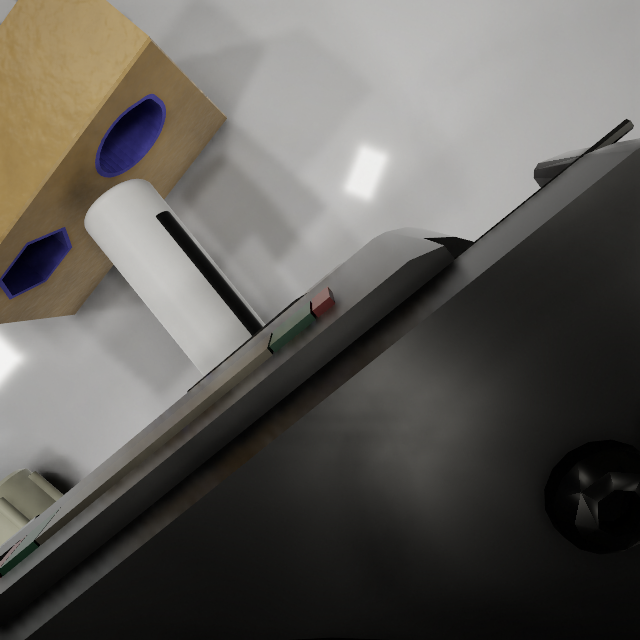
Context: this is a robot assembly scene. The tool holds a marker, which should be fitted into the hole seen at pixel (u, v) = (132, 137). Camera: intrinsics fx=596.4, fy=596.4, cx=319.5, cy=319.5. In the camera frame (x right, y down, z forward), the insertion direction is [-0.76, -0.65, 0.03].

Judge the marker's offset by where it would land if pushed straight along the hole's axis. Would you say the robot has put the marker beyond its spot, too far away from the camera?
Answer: Yes

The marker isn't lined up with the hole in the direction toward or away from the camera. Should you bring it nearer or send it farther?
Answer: Nearer

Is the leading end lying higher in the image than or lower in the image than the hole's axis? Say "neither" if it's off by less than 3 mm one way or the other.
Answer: lower

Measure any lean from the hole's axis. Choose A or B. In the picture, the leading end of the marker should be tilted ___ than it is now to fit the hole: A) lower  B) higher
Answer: A

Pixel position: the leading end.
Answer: (114, 201)

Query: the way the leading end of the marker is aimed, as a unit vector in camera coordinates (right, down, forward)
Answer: [-0.63, -0.77, 0.03]

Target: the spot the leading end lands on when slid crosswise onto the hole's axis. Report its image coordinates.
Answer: (153, 154)

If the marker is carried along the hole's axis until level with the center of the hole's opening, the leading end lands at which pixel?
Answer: (94, 184)

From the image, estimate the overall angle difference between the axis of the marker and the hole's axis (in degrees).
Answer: 10
